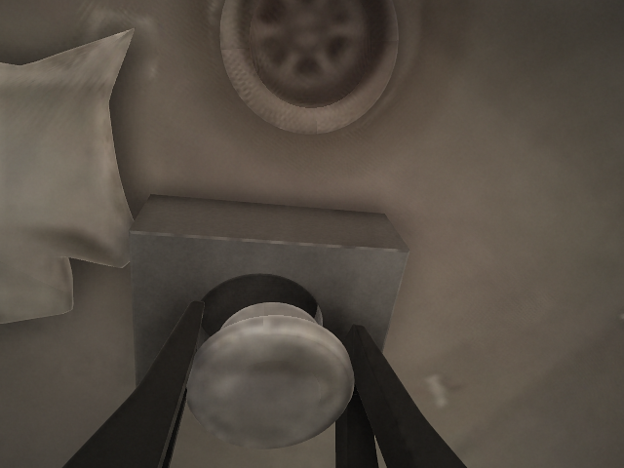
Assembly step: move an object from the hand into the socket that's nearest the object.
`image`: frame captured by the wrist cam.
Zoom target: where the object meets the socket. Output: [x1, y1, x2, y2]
[130, 210, 380, 460]
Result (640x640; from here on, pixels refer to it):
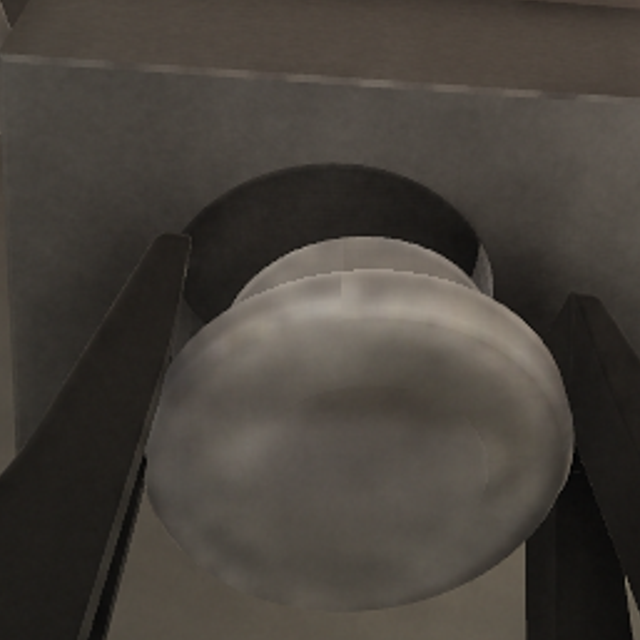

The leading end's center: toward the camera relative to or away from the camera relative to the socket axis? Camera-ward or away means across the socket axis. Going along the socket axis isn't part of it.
away

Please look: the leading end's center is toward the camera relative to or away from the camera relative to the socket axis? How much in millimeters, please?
away, 2.8 mm
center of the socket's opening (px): (328, 306)
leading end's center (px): (358, 347)
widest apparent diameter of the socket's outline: 336 px
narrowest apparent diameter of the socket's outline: 267 px
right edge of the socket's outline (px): (493, 296)
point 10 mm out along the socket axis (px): (329, 367)
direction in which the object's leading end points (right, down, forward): [-0.11, -0.45, 0.88]
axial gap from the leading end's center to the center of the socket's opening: 4.1 mm
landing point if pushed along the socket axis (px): (357, 323)
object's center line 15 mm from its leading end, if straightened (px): (364, 450)
